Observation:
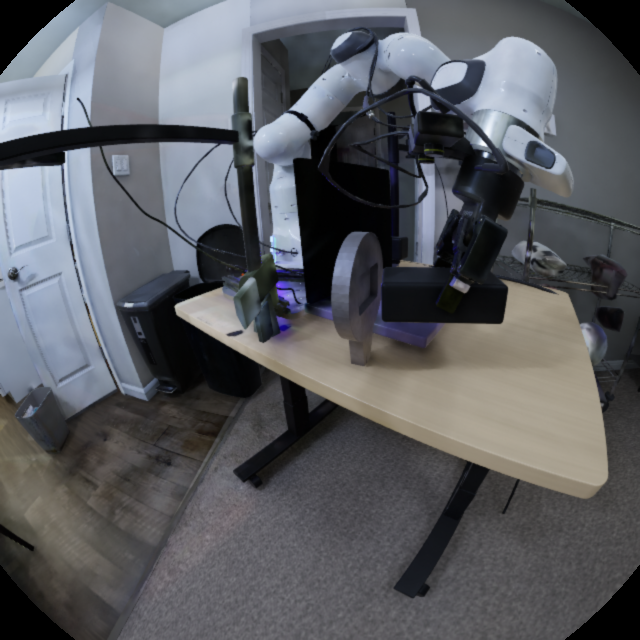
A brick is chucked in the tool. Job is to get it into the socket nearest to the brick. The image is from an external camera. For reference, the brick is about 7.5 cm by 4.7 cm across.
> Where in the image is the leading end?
(382, 292)
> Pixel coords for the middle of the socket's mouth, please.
(369, 287)
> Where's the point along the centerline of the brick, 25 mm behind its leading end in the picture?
(403, 292)
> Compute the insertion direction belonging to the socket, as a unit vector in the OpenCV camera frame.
[-0.89, -0.15, 0.44]
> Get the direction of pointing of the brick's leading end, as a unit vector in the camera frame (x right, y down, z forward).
[-0.96, -0.02, 0.26]
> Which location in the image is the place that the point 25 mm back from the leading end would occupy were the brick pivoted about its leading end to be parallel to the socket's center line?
(402, 295)
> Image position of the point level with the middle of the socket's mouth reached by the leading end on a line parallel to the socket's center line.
(367, 290)
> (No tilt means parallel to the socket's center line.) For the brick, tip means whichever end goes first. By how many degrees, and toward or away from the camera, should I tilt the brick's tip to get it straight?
11.4 degrees, away from the camera.
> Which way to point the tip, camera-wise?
Away from the camera.
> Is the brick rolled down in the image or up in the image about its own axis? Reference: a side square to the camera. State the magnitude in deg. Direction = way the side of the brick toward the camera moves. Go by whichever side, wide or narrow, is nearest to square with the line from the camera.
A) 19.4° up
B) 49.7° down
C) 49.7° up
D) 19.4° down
D
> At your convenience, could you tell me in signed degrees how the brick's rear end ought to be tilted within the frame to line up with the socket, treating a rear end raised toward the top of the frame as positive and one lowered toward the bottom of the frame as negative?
-6.5°
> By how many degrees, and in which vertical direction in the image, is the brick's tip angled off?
6.5° down
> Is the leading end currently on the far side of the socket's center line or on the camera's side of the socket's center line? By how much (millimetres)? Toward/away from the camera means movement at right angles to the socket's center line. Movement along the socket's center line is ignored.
Hard to tell from this view: probably between 11.0 mm to the camera's side and 8.0 mm to the far side. A closer look or another angle would help.
